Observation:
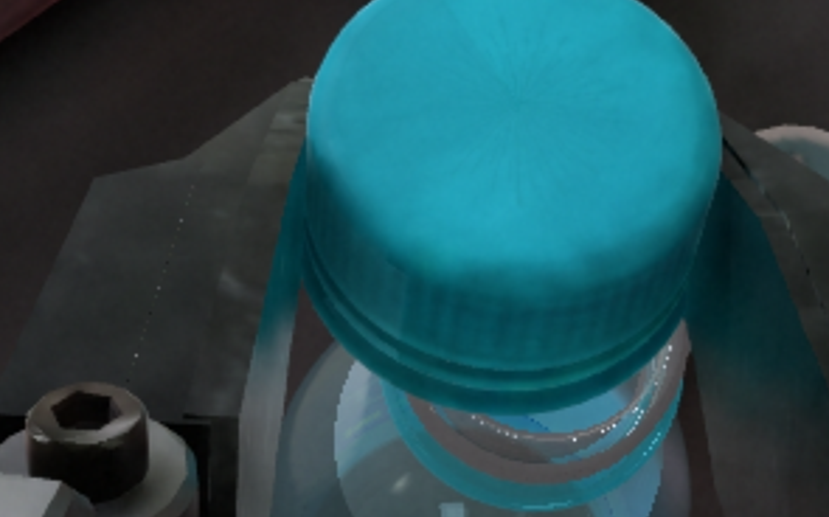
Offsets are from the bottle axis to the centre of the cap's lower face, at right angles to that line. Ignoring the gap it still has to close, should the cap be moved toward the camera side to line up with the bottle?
Yes

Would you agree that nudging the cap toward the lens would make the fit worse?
No

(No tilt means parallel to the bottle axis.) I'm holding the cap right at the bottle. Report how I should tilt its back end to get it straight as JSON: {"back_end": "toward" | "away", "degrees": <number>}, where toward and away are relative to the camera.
{"back_end": "toward", "degrees": 14}

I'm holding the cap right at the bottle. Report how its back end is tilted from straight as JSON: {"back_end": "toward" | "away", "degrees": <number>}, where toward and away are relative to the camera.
{"back_end": "away", "degrees": 14}

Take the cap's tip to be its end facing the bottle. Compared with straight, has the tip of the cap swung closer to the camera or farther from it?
closer

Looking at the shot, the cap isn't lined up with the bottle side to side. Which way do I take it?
Right
